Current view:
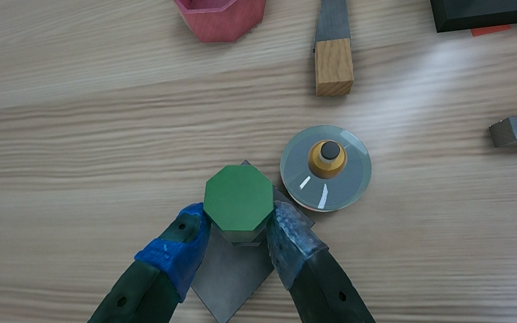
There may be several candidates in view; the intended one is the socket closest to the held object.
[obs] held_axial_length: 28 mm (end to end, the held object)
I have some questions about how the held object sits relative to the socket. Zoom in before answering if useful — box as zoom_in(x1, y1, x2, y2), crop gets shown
zoom_in(160, 160, 300, 300)
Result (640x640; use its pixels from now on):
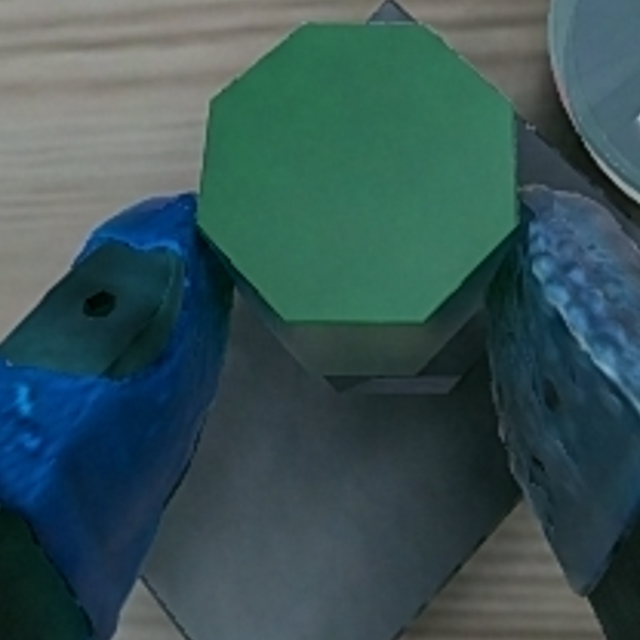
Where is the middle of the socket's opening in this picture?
(390, 253)
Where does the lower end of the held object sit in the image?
(367, 251)
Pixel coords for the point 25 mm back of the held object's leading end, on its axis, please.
(361, 173)
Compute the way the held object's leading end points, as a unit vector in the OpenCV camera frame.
[-0.06, 0.47, 0.88]
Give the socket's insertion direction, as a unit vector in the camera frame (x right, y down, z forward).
[0.20, 0.25, 0.95]
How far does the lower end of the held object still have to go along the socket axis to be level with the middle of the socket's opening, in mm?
Unclear from nearly end-on: probably 5 to 17 mm. A look from the side would settle it.
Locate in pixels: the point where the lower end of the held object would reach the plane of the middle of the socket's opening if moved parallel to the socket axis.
(390, 252)
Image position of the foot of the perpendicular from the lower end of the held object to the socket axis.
(367, 253)
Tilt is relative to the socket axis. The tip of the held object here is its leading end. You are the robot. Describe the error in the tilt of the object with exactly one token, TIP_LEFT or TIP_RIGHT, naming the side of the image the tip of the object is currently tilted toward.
TIP_LEFT
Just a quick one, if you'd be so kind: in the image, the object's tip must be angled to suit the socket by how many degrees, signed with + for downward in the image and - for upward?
-13°
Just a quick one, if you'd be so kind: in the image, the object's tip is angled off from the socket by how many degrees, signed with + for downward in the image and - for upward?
+13°
